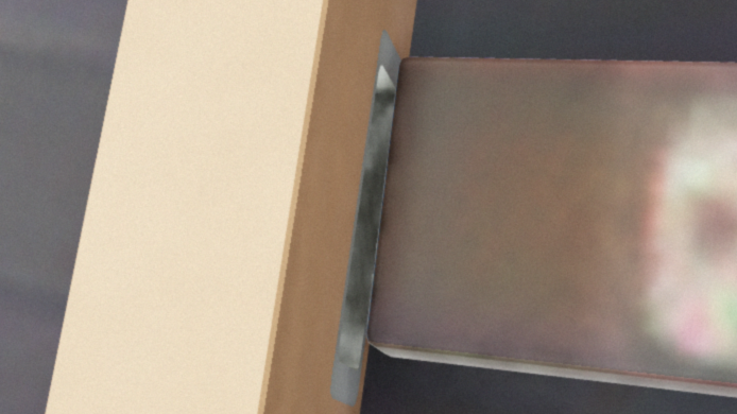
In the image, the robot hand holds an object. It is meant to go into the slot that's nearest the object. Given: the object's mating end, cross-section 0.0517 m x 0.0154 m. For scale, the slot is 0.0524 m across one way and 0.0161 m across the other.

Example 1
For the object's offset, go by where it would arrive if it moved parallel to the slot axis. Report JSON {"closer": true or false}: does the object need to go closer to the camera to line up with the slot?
{"closer": true}
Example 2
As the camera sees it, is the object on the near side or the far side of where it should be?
the far side
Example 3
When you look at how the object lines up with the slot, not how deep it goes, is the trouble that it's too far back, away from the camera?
Yes
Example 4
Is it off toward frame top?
Yes
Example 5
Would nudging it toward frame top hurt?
Yes
